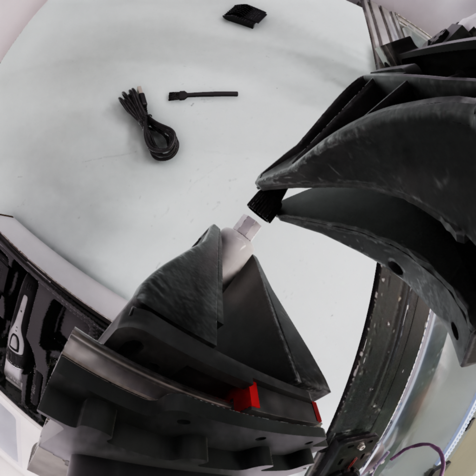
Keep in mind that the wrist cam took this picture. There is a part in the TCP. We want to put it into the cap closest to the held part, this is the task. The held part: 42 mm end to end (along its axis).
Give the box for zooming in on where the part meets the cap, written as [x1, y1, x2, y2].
[190, 190, 290, 290]
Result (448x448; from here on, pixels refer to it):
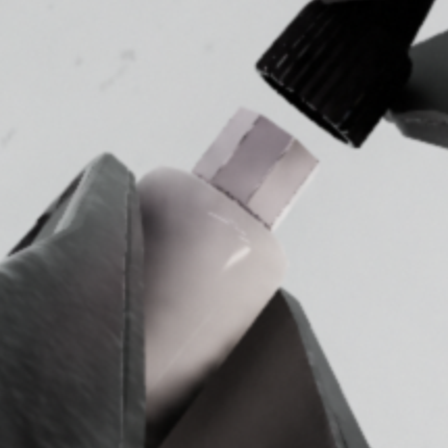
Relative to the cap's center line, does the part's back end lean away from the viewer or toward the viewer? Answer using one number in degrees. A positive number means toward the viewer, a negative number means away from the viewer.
7
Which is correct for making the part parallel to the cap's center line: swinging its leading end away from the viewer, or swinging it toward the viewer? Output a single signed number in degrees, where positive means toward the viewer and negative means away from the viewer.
7
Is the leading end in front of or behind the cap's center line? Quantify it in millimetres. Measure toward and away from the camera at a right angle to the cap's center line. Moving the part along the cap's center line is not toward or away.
Can't tell exactly from this view: somewhere between 9.0 mm in front and 2.0 mm behind. I'd look again from closer, or from another side.
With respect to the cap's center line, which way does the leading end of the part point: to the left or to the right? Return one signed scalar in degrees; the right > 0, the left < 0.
-2
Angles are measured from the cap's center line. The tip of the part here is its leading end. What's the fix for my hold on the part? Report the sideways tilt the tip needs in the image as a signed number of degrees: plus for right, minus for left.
2°
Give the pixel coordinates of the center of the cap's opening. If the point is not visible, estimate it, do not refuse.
(305, 108)
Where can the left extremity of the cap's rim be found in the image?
(260, 73)
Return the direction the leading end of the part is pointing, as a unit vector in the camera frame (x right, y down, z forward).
[0.60, -0.80, 0.09]
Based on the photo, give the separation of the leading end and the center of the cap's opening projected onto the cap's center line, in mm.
4.9 mm
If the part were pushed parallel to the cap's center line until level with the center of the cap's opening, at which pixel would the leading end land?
(306, 105)
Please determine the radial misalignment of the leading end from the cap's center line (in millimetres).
3.7 mm
